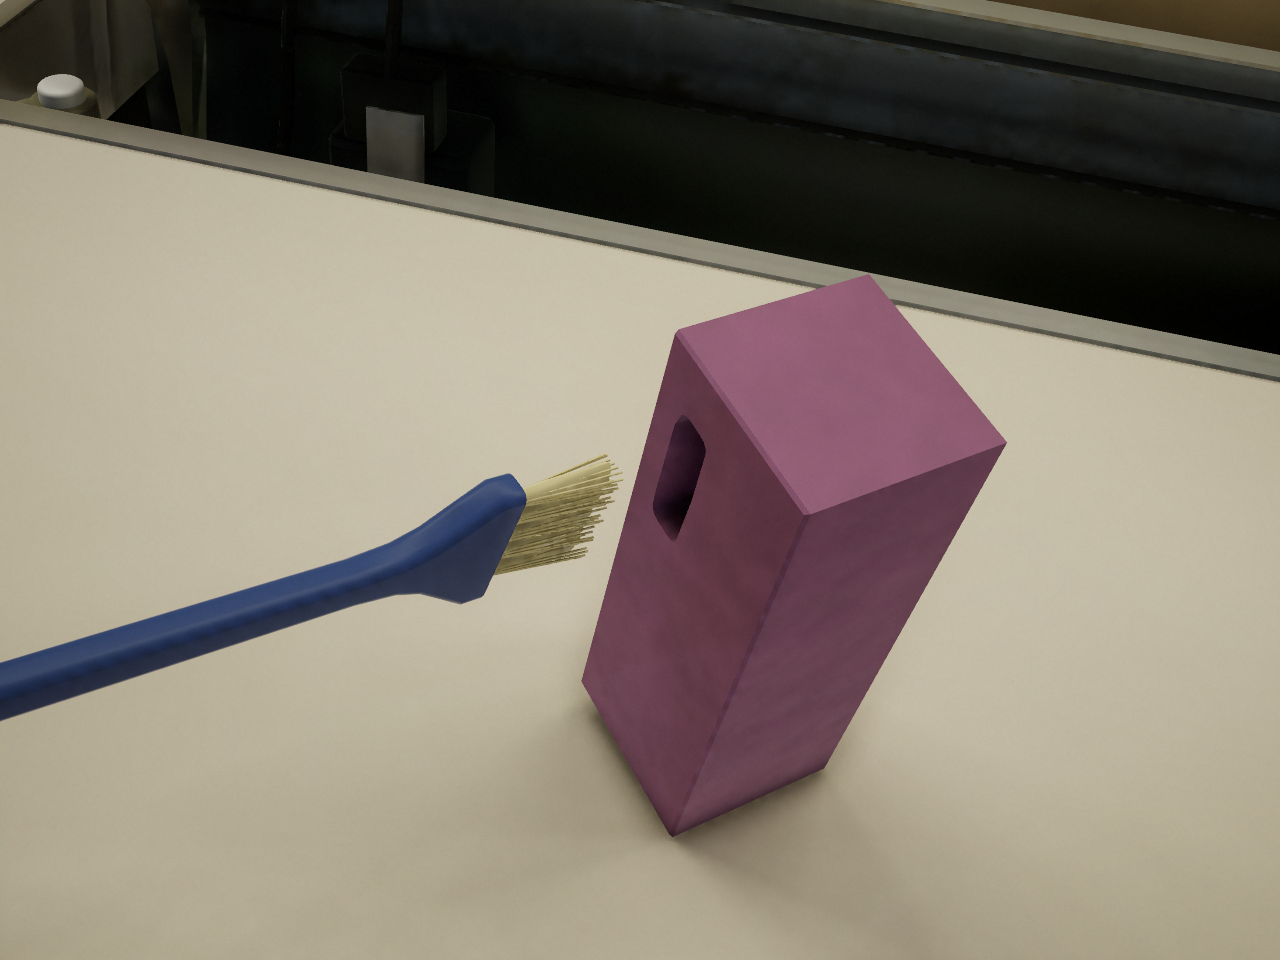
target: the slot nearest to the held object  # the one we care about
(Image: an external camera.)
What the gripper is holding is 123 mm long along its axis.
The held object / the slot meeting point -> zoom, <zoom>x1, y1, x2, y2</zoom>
<zoom>0, 10, 780, 790</zoom>
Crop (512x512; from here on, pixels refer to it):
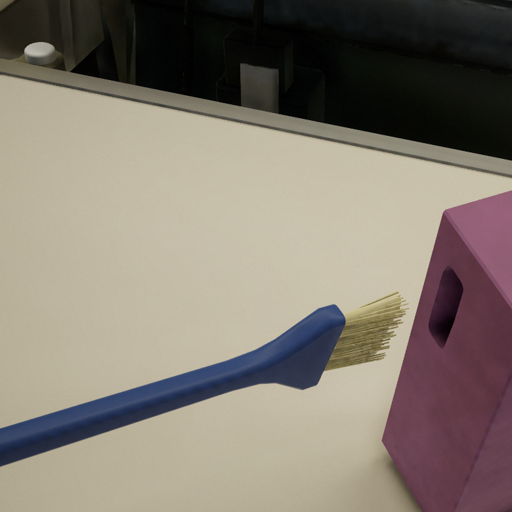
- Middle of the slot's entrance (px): [445, 308]
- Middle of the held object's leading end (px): [391, 325]
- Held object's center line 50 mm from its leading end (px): [171, 394]
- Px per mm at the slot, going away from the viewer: 2.0
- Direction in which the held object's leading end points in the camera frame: [0.75, -0.23, 0.62]
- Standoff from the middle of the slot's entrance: 14.2 mm
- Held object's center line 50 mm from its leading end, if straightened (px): [155, 405]
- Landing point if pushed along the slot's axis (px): [450, 305]
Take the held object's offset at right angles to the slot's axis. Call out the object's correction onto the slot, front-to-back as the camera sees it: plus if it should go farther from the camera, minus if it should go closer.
+2.8 mm
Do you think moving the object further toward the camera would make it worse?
Yes
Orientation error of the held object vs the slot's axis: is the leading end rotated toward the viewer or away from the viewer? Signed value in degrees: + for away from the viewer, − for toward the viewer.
14
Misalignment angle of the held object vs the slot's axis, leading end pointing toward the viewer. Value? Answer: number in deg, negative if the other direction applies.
-14
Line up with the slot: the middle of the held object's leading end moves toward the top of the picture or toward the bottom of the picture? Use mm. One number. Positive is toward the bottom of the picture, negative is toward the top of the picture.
0.3
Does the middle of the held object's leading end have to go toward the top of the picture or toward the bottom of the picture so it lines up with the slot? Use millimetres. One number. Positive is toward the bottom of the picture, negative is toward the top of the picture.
0.3
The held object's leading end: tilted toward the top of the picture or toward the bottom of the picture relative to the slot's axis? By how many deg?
Down, 1°
